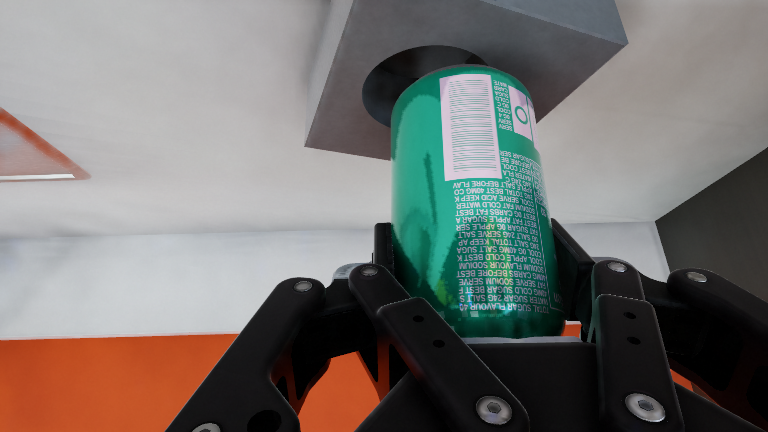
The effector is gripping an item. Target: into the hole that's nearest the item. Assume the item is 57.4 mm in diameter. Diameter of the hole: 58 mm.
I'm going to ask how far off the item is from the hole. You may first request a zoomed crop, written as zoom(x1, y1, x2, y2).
zoom(190, 0, 620, 430)
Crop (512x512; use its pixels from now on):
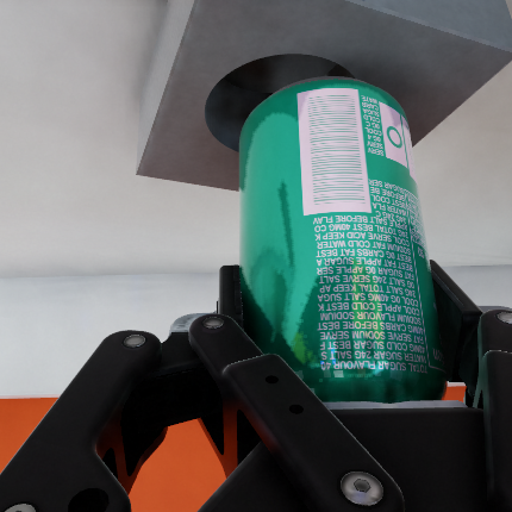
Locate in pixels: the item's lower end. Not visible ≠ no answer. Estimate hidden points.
(320, 122)
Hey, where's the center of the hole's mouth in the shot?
(282, 113)
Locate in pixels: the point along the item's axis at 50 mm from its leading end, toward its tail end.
(329, 252)
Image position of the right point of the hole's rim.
(362, 101)
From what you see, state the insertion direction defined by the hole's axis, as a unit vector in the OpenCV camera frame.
[-0.03, -0.92, 0.39]
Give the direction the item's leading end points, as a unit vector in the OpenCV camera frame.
[0.01, -0.92, 0.38]
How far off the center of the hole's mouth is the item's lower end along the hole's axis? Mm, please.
9.4 mm
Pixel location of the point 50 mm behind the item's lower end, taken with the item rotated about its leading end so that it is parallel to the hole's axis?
(335, 252)
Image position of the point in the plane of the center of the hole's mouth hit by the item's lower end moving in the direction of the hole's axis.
(317, 101)
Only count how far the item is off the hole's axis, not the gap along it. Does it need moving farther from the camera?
Yes.
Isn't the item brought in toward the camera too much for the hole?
Yes
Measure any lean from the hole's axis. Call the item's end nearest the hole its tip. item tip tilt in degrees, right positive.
1.9
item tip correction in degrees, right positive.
-1.9
